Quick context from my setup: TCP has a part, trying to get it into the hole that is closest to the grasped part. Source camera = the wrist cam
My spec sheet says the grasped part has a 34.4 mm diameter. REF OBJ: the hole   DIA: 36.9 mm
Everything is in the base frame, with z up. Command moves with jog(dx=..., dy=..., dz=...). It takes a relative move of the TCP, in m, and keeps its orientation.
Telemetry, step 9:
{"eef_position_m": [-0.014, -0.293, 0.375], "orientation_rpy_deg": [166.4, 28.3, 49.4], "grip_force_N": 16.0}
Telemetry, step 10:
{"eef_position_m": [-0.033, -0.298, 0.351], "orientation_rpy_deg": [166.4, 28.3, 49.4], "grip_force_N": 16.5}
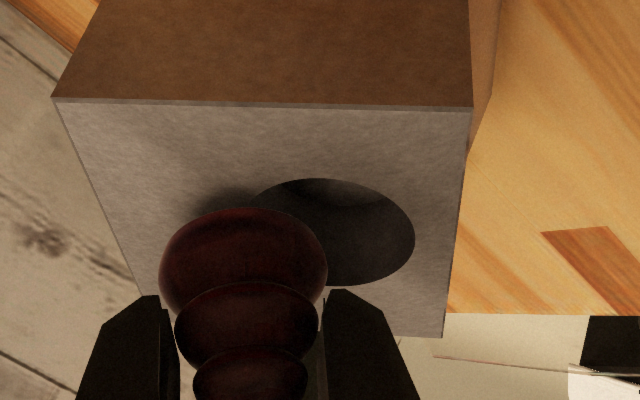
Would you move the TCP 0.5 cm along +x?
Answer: jog(dx=0.005, dy=0.000, dz=0.000)
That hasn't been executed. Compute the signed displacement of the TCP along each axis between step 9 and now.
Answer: [-0.019, -0.005, -0.024]
